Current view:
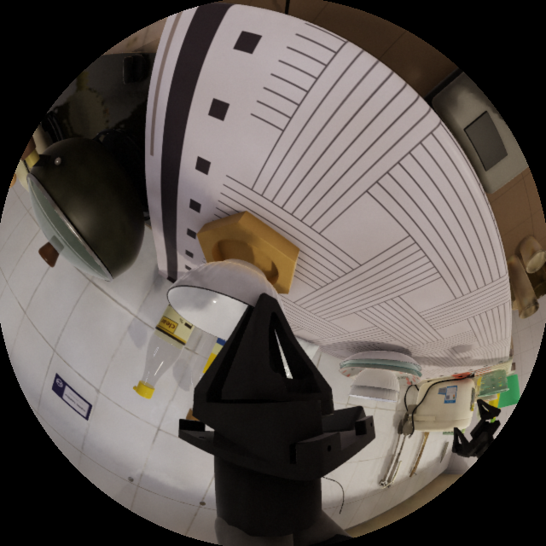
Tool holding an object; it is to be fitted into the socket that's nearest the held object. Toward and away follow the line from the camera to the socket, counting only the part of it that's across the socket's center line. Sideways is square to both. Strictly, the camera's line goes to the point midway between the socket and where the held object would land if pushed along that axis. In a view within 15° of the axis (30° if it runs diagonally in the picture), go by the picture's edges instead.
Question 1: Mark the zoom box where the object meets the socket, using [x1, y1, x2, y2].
[150, 190, 290, 330]
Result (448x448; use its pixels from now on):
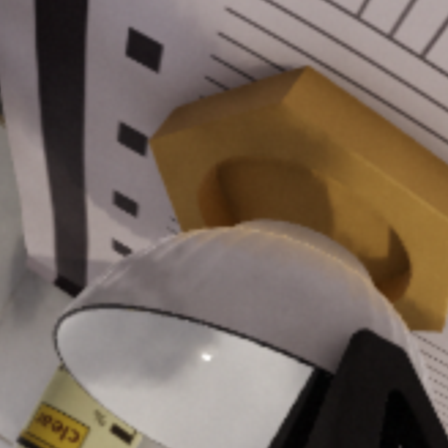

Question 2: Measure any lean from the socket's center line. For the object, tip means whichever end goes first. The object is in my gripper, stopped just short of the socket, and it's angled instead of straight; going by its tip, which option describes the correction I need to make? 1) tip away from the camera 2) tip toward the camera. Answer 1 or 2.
2

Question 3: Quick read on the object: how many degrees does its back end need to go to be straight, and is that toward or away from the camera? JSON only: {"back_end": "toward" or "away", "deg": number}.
{"back_end": "away", "deg": 6}

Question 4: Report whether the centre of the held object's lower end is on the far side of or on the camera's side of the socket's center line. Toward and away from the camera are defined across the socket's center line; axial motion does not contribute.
Camera's side
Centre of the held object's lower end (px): [294, 277]
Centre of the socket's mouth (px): [299, 242]
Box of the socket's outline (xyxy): [198, 156, 411, 310]
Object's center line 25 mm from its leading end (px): [269, 340]
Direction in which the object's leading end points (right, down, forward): [0.22, -0.76, 0.60]
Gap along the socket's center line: 0.018 m
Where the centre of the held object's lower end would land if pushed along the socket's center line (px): [316, 234]
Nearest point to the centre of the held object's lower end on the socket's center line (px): [278, 283]
